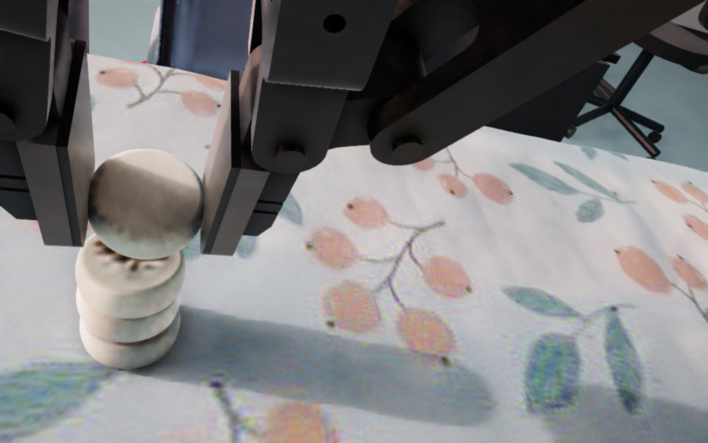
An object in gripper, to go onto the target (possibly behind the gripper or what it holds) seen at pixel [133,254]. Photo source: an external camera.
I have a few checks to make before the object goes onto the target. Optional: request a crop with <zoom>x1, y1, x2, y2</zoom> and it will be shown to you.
<zoom>20, 160, 240, 380</zoom>
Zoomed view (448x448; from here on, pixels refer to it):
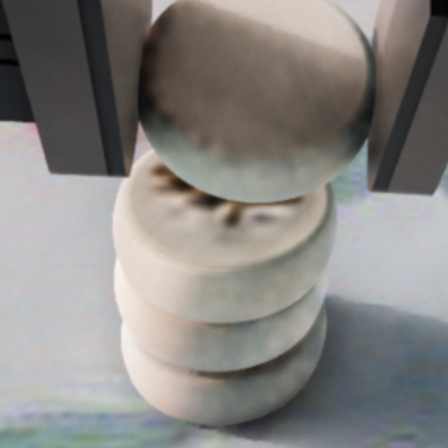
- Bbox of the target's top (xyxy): [117, 124, 336, 270]
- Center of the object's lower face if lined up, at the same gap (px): (235, 121)
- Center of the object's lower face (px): (259, 111)
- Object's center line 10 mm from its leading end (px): (263, 65)
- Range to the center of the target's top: 13.7 cm
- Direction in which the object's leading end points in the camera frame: [-0.36, 0.48, 0.80]
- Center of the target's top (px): (231, 192)
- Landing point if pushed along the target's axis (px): (253, 181)
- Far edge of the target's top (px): (236, 124)
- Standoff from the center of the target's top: 11.4 mm

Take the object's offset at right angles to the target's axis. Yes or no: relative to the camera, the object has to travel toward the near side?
Yes

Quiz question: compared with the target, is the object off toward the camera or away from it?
Away from it
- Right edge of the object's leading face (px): (368, 118)

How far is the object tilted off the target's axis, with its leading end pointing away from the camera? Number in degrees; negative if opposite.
19

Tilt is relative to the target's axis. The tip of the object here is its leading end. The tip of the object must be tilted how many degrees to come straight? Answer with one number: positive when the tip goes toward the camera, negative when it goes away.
+19°

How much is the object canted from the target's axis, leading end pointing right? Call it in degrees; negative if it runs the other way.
0
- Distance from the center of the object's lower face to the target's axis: 3.1 mm
